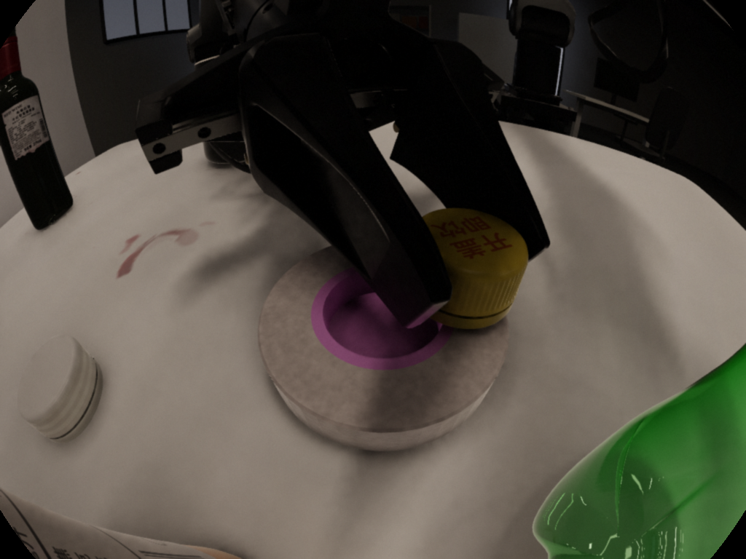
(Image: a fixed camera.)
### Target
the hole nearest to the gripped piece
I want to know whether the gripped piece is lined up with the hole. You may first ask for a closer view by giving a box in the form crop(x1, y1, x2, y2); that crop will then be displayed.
crop(210, 0, 650, 440)
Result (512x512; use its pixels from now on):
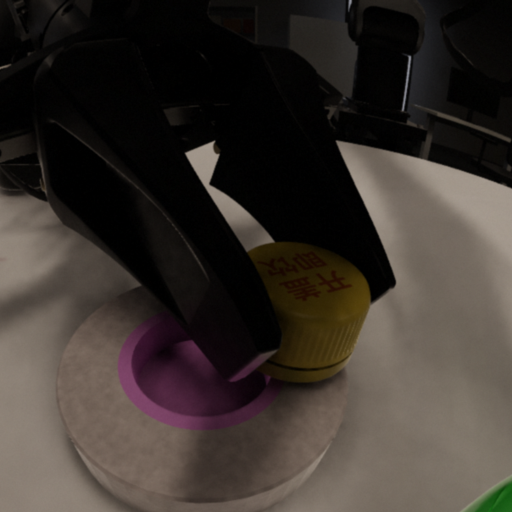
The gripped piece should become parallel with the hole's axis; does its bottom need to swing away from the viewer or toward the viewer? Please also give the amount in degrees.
toward, 0.4 deg
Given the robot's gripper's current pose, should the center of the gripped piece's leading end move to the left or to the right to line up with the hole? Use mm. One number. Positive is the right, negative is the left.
-20.0
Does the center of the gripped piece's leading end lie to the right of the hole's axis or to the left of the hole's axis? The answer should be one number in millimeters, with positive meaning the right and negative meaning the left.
+20.0
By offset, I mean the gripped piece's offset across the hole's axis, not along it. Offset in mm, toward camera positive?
-8.3 mm
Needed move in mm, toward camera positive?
8.3 mm
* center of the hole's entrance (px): (202, 357)
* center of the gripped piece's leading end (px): (291, 332)
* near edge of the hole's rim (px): (186, 415)
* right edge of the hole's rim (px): (272, 366)
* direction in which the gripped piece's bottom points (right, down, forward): [0.00, 0.74, 0.67]
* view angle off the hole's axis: 43.0 deg
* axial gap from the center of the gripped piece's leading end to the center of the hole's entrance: 3.7 mm
